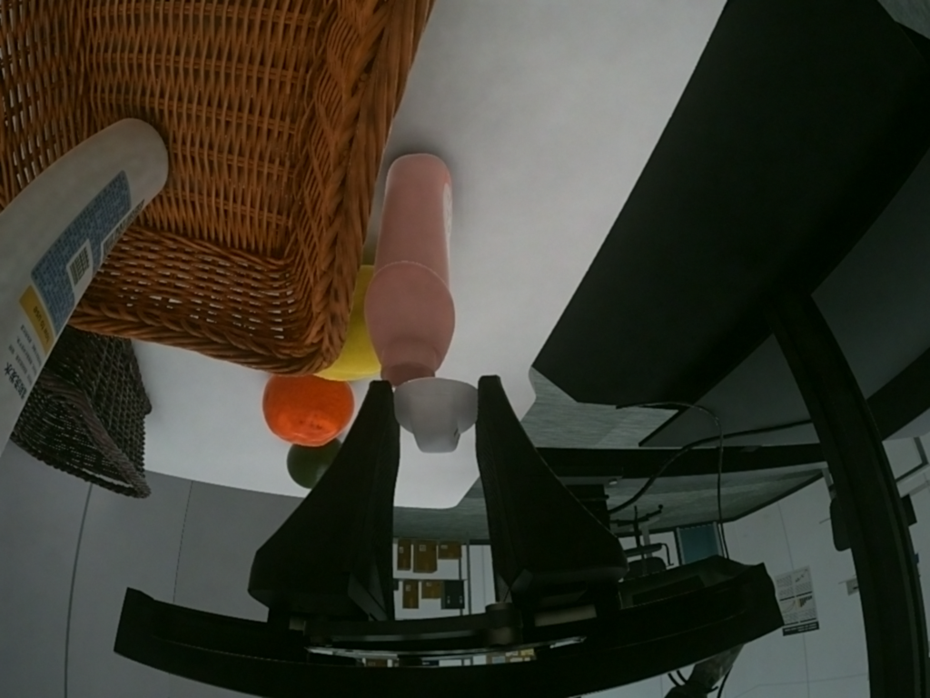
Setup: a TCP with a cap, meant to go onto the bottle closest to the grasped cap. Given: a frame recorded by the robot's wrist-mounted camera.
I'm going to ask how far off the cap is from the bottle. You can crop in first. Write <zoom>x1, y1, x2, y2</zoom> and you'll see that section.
<zoom>340, 330, 520, 510</zoom>
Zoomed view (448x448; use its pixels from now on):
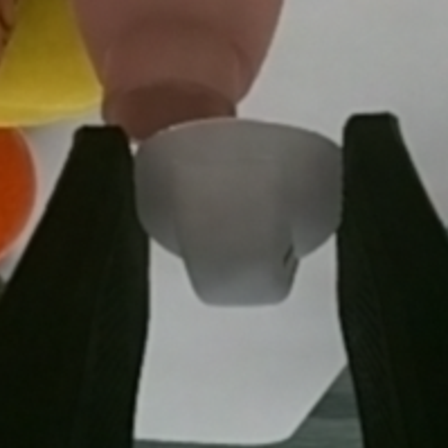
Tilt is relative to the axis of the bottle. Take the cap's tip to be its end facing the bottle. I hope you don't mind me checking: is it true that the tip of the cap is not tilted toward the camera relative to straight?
No
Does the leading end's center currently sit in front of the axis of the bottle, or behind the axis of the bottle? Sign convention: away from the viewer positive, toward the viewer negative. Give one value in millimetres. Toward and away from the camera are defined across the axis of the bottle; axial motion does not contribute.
-3
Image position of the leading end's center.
(240,158)
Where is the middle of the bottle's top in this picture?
(169,116)
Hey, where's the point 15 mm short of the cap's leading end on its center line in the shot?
(239,269)
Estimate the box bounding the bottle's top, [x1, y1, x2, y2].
[99, 77, 238, 152]
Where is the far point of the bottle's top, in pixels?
(169,152)
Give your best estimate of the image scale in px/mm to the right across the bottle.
7.2
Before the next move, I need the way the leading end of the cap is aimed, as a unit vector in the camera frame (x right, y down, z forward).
[-0.02, -0.88, 0.47]
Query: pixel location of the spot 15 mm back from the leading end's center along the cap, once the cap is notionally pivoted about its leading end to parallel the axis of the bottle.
(239,263)
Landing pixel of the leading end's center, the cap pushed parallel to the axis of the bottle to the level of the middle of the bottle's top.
(241,106)
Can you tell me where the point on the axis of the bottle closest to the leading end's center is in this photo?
(166,167)
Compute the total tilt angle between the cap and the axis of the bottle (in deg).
8°
